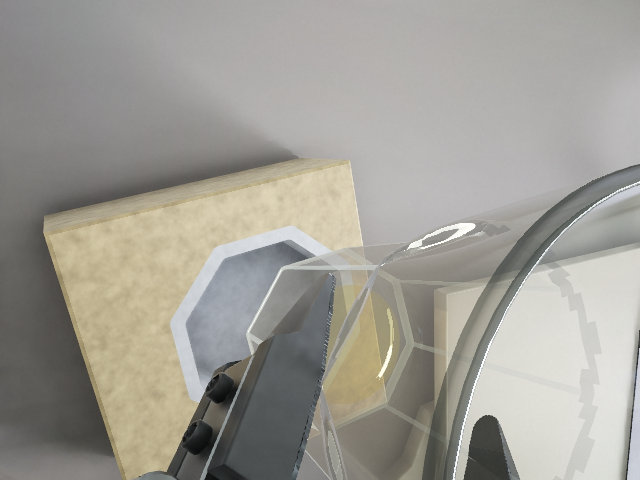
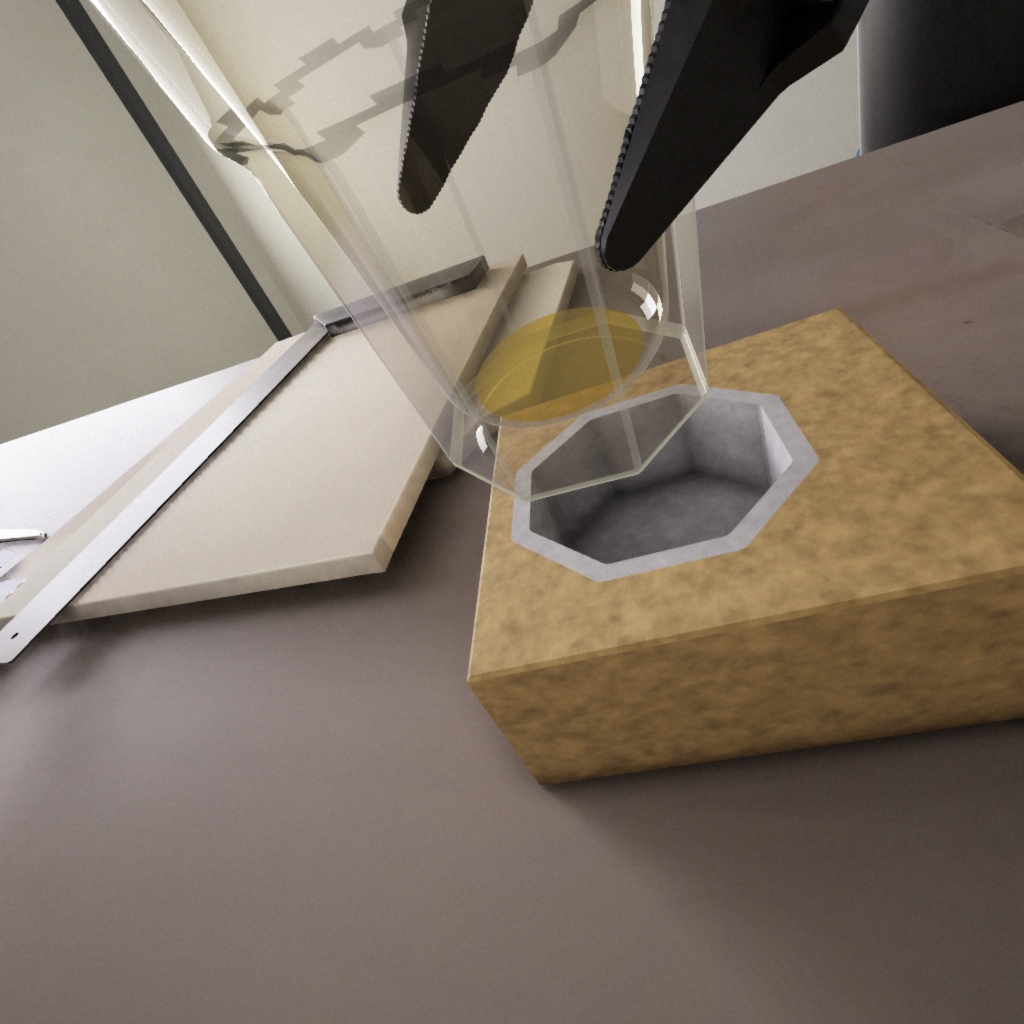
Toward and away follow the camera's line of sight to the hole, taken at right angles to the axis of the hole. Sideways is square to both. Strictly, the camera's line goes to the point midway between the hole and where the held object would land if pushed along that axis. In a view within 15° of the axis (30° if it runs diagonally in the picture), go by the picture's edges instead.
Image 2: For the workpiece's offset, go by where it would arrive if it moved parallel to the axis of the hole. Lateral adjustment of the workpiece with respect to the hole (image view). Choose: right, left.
Right
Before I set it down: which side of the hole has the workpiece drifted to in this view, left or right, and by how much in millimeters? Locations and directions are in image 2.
Left, 12.4 millimeters
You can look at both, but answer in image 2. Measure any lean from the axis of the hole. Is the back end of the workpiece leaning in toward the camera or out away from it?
toward
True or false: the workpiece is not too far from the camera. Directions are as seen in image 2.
False
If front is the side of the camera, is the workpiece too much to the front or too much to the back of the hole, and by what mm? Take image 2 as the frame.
Too much to the back, 2.1 mm.
